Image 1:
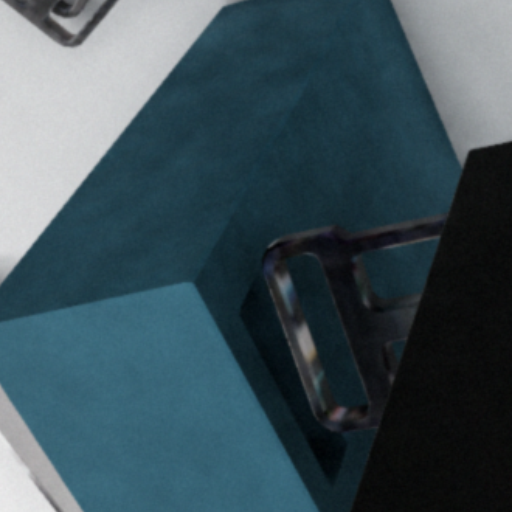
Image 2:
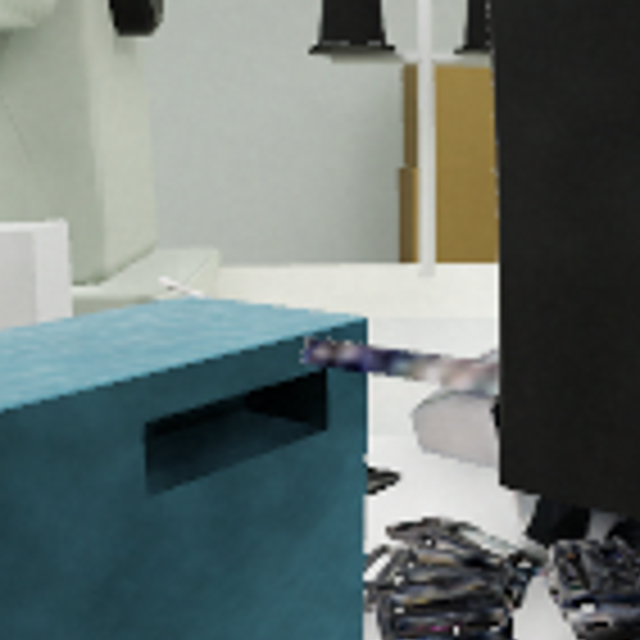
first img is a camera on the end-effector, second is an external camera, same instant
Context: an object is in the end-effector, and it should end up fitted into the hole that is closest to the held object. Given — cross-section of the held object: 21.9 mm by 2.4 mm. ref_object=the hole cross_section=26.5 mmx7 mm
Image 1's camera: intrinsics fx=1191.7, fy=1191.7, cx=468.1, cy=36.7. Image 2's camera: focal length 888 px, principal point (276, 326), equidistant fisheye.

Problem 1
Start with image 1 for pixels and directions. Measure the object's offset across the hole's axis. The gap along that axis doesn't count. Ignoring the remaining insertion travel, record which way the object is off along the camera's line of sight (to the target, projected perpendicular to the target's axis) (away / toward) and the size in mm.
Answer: Toward, 11.1 mm
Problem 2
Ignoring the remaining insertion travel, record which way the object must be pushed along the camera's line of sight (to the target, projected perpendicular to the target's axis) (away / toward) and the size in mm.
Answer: Away, 11.1 mm
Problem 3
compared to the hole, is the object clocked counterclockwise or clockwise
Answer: clockwise
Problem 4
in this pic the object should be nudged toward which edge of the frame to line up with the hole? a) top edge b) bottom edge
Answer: b
